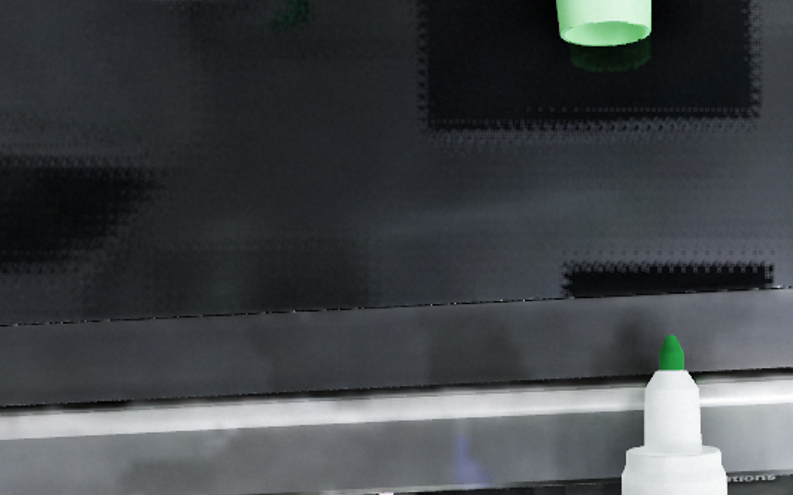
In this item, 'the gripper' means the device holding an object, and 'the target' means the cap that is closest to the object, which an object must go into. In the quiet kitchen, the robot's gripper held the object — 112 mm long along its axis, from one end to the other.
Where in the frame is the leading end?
(670, 335)
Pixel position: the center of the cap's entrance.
(605, 34)
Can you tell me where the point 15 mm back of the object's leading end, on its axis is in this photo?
(672, 425)
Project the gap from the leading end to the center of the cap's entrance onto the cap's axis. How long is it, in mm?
53 mm
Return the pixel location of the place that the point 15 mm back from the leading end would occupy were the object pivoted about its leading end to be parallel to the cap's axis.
(675, 422)
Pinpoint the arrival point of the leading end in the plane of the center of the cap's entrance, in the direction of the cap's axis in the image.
(652, 33)
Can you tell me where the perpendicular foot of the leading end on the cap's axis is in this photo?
(623, 339)
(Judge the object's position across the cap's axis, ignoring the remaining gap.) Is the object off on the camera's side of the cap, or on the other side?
the other side
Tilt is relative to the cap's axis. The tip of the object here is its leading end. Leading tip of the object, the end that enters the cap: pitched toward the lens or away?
Away
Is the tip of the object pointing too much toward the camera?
No
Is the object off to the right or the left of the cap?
It's off to the right.
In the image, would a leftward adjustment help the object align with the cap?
Yes
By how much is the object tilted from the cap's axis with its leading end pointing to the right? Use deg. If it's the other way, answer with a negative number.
+2.4
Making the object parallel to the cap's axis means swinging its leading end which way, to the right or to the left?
Left
